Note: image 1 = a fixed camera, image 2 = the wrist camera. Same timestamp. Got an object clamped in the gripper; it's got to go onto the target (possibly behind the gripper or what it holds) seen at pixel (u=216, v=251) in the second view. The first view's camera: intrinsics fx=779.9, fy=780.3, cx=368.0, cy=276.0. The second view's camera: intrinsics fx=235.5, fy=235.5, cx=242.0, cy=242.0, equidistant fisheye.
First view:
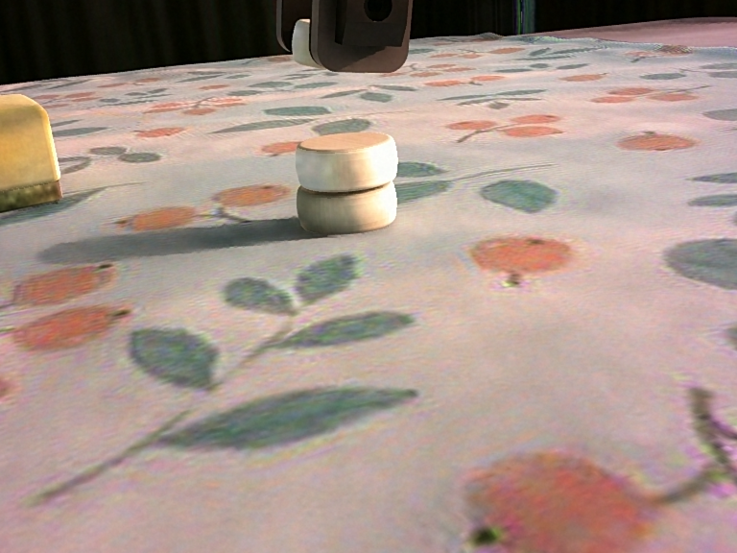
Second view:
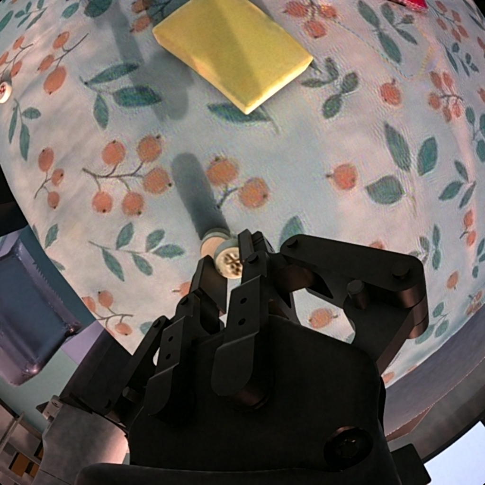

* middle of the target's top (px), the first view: (344, 140)
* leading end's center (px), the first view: (340, 67)
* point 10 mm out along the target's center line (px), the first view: (340, 98)
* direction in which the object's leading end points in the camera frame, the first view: [-0.11, 0.93, 0.34]
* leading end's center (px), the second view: (233, 255)
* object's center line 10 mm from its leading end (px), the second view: (233, 263)
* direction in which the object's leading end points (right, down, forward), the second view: [-0.08, -0.46, 0.89]
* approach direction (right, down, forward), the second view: [-0.04, -0.29, 0.96]
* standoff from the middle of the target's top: 16.1 mm
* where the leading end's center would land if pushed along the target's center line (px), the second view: (232, 247)
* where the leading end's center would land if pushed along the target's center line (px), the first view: (346, 131)
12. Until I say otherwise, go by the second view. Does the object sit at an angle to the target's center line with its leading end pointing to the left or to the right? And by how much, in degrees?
left, 4°
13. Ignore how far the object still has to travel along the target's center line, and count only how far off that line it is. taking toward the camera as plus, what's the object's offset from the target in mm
+4.4 mm
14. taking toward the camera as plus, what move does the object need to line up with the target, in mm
-4.4 mm
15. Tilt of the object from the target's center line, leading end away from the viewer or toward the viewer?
toward
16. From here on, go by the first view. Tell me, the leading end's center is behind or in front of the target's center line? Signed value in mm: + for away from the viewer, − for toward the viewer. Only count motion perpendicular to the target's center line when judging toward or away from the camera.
+12.3
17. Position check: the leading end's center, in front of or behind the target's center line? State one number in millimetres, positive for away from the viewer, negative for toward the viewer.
+12.3
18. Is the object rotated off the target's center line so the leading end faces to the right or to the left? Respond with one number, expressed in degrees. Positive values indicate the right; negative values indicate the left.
-11
